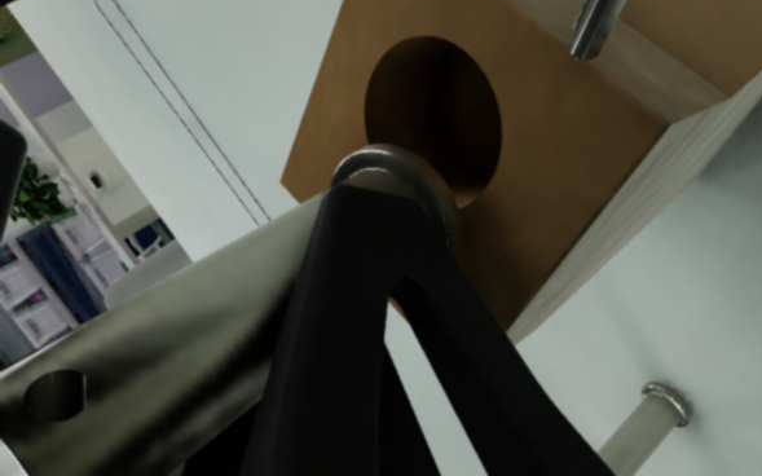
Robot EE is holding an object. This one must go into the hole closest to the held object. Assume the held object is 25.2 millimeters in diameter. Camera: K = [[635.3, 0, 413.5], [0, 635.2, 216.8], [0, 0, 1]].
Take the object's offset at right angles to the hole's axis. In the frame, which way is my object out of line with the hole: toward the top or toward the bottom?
bottom
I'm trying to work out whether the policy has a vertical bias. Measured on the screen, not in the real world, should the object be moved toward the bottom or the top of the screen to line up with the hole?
Top
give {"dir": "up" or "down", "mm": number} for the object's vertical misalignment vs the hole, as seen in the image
{"dir": "down", "mm": 12.2}
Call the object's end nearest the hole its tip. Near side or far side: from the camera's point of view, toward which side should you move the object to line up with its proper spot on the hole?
Near side
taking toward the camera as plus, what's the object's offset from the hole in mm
-7.9 mm
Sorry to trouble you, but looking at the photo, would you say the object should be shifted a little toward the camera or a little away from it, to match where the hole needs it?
toward
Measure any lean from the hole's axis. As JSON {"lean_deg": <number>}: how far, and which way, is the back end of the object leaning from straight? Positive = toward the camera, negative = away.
{"lean_deg": 2.3}
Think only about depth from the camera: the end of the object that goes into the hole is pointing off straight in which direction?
Away from the camera
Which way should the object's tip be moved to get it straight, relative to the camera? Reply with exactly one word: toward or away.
toward
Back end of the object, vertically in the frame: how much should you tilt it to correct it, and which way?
8.6°, up
